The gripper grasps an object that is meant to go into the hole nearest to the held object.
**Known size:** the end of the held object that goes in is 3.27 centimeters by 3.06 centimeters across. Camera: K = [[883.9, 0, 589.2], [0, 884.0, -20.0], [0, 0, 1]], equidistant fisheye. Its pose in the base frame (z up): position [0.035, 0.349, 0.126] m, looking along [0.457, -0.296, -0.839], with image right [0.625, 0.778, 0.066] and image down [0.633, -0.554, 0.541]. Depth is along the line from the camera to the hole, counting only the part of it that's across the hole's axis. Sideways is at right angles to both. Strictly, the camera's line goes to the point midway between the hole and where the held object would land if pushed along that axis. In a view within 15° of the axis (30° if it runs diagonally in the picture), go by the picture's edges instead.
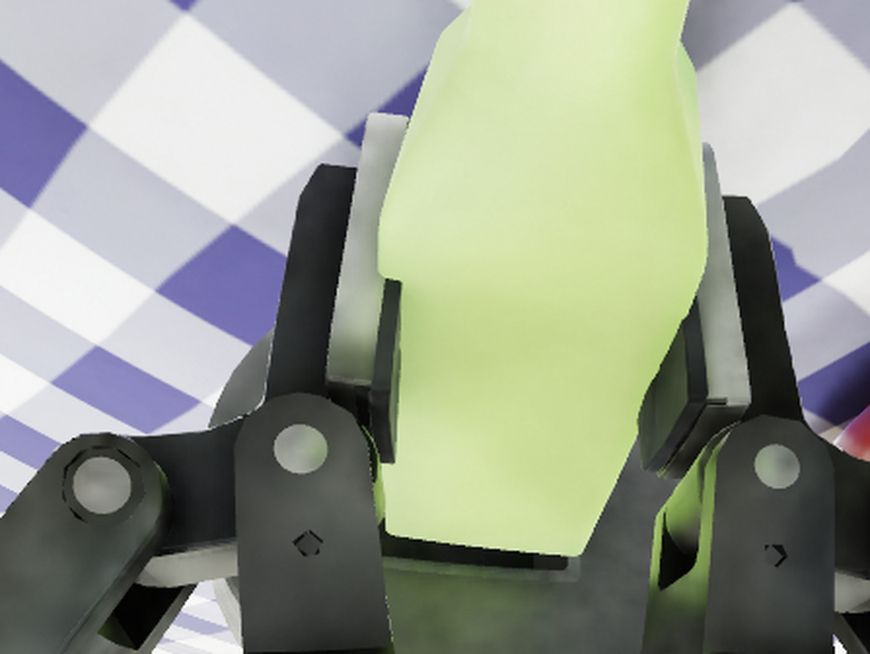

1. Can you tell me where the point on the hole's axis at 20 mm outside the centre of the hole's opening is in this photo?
(498,435)

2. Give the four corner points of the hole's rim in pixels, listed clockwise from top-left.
(380,392), (560,417), (570,573), (368,553)

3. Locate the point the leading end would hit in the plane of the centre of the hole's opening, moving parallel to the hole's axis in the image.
(482,487)

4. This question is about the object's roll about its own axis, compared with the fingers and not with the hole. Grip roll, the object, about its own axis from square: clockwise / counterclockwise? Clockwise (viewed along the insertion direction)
Clockwise

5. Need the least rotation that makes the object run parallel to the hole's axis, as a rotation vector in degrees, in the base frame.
[0, 0, -9]

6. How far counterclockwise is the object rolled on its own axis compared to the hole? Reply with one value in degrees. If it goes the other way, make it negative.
-6

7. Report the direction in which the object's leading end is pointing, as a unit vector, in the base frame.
[0.67, -0.75, 0.01]

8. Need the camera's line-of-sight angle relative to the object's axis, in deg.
26°

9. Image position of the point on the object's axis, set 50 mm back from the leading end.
(521,312)

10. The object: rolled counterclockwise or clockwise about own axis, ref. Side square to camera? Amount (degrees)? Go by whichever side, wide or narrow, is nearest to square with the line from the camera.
Counterclockwise, 4°

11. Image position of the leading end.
(490,475)

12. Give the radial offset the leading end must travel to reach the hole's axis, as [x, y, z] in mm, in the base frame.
[-1.7, -1.1, -0.6]

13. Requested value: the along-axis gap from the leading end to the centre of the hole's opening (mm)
5.7 mm

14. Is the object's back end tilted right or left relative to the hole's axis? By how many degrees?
Left, 8°

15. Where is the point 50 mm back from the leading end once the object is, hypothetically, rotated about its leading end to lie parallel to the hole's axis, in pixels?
(581,320)

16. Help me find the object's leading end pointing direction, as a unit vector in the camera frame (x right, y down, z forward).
[-0.16, 0.84, 0.52]

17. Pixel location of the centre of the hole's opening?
(471,483)

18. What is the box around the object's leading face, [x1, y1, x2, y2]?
[389, 393, 581, 560]

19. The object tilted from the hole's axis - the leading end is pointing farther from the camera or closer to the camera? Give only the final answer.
Farther

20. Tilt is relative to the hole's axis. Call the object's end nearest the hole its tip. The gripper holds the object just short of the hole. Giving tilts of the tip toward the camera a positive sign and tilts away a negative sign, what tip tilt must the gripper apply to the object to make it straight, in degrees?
+4°

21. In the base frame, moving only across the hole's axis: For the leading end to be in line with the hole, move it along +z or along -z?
-z
